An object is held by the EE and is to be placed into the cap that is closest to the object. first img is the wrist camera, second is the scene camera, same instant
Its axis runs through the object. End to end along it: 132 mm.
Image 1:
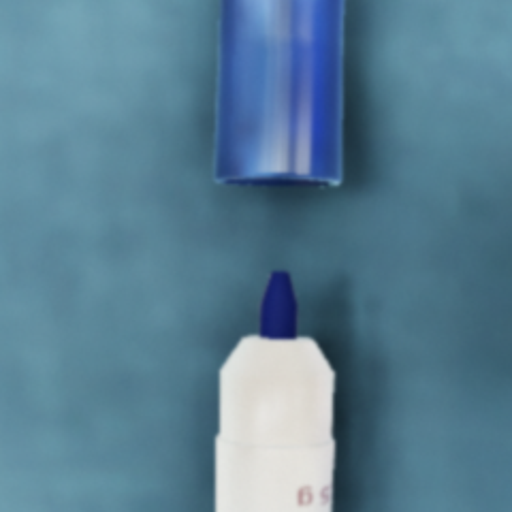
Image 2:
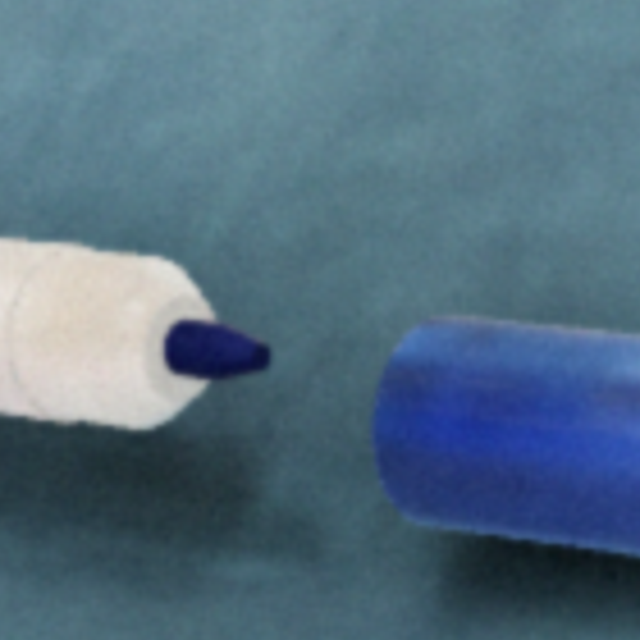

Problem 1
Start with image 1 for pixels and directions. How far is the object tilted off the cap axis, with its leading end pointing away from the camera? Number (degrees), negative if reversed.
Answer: 0
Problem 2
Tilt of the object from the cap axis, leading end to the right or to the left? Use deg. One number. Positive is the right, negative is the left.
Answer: 1
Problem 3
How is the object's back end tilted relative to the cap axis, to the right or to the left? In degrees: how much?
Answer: left, 1°
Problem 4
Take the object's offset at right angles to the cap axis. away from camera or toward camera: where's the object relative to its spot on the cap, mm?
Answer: toward camera, 7.4 mm
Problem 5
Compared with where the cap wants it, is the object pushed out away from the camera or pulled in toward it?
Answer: Pulled in
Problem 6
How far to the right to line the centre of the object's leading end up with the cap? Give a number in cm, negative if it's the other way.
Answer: -0.05
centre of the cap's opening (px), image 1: [277, 182]
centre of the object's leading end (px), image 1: [280, 271]
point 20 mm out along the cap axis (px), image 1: [274, 338]
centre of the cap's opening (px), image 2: [436, 420]
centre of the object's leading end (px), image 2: [262, 356]
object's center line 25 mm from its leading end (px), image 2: [33, 329]
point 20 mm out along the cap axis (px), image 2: [233, 395]
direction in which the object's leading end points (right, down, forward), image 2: [0.77, 0.12, -0.63]
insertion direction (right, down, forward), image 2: [0.77, 0.11, -0.63]
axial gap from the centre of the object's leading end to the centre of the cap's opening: 1.13 cm
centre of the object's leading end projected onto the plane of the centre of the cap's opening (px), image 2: [382, 369]
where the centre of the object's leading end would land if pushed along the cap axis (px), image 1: [282, 177]
